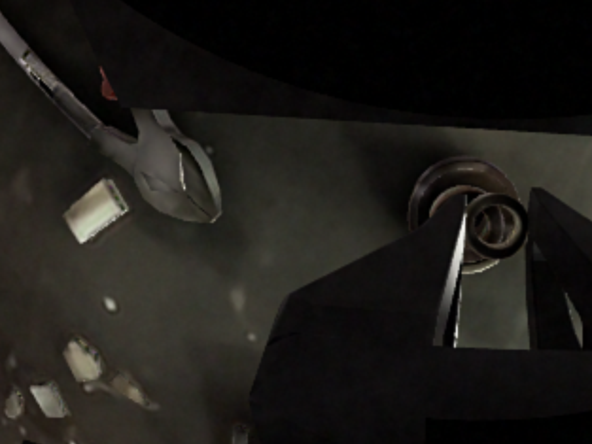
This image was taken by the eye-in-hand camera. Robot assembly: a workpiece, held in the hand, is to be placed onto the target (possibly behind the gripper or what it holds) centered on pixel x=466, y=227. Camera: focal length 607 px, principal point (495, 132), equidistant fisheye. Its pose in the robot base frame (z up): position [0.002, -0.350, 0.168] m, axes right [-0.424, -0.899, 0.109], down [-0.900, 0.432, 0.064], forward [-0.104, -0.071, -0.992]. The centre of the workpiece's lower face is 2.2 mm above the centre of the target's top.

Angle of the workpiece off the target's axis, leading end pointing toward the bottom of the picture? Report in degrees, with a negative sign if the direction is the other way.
10
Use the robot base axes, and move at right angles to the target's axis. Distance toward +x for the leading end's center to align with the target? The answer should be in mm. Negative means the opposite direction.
1.9
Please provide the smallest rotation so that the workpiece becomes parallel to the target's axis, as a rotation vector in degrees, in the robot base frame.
[-1, -10, 0]
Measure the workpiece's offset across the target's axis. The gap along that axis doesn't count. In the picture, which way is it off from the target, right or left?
right
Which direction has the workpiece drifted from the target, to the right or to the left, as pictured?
It has drifted to the right.
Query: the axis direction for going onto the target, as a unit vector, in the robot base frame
[0.00, 0.00, -1.00]
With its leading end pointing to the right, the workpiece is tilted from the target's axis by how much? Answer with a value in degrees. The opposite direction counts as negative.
3
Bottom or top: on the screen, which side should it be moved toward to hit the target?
bottom
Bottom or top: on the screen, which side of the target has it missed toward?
top
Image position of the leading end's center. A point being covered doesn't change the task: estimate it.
(494, 224)
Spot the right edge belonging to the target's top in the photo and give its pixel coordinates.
(504, 226)
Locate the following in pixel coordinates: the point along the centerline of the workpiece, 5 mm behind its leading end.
(495, 225)
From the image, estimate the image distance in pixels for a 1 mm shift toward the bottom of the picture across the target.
3.9
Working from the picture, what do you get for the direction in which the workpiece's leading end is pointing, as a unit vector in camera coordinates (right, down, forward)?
[-0.06, 0.10, 0.99]
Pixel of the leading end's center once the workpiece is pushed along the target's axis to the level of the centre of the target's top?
(493, 222)
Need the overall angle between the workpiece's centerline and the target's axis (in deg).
10°
